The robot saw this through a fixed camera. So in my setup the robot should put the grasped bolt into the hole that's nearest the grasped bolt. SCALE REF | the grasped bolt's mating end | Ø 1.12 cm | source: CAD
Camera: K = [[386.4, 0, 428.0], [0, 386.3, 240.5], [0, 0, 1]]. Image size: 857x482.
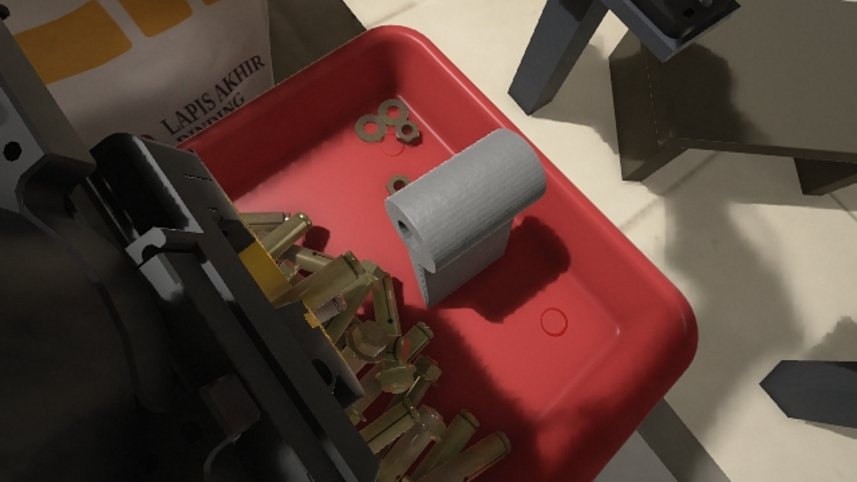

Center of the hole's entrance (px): [409, 237]
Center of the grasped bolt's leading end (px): [358, 261]
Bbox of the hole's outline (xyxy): [397, 220, 421, 253]
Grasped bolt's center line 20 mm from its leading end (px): [311, 293]
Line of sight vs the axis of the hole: 78 degrees
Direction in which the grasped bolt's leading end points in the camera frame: [0.80, -0.57, 0.21]
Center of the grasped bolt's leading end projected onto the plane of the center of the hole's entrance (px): [403, 231]
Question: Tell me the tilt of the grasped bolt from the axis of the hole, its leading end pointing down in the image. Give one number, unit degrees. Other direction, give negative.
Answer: -1
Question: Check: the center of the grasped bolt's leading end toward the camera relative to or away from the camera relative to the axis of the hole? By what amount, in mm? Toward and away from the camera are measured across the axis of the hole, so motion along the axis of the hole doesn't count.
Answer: Can't tell exactly from this view: somewhere between 1.0 mm away and 12.0 mm away. I'd look again from closer, or from another side.
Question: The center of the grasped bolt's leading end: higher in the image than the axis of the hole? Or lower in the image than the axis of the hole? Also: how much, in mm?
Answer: Higher, 3.2 mm
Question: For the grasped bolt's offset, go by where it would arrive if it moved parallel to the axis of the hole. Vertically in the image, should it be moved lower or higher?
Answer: Lower
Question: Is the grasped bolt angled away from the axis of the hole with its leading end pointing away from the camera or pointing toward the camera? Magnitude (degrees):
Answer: Toward, 1 degree
